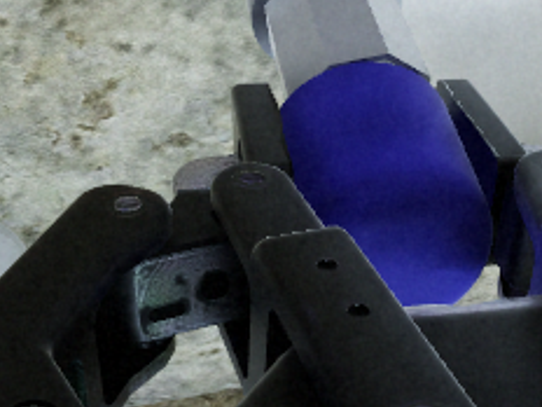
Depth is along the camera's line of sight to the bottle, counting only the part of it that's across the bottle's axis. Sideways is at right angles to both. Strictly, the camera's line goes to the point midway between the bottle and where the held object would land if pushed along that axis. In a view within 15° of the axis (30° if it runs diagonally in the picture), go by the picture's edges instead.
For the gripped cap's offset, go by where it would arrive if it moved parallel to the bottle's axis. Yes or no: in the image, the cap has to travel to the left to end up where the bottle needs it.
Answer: No

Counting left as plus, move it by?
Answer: -2 mm

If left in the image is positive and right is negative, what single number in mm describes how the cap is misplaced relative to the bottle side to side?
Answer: +2 mm

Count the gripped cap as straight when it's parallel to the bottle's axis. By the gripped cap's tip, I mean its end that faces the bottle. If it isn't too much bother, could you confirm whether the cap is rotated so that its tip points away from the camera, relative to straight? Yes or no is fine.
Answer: Yes
